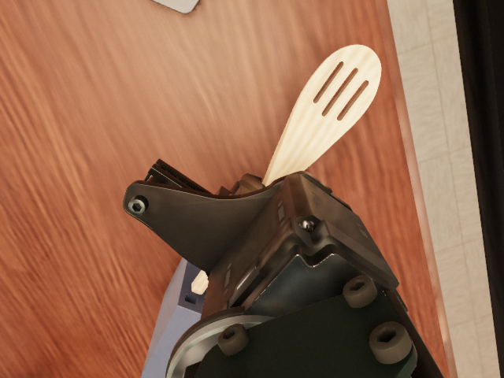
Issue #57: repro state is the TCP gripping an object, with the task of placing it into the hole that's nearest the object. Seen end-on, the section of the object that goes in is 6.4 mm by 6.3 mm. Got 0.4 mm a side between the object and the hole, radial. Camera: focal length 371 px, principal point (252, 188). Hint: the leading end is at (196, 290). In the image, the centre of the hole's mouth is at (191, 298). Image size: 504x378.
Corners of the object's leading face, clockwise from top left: (191, 284), (201, 288), (201, 295), (190, 291)
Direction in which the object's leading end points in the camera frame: [-0.55, 0.78, 0.30]
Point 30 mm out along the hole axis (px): (215, 253)
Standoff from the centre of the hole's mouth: 3 mm
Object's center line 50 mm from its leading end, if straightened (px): (236, 211)
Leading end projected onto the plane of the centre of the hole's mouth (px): (193, 294)

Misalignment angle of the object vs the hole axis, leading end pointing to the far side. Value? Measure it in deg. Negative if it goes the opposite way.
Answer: 1.1

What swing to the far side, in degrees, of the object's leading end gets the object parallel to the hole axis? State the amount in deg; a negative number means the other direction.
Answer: -1.1

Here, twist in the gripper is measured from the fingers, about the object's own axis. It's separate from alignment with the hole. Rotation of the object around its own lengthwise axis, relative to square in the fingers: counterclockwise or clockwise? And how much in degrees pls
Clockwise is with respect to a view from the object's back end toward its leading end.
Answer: Can't tell exactly from this view: probably between 6.0 degrees counterclockwise and 38.0 degrees counterclockwise. A closer look or another angle would help.

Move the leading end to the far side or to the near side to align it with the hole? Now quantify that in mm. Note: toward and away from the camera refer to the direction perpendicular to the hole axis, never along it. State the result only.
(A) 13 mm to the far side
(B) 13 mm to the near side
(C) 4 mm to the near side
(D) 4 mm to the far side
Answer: C

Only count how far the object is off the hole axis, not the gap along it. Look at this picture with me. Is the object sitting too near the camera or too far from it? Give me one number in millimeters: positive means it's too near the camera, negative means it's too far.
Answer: -4 mm

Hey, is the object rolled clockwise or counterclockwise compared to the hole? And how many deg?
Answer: Unclear from this view: probably between 2.0 degrees clockwise and 30.0 degrees counterclockwise. I'd look again from closer, or from another side.
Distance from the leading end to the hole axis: 4 mm
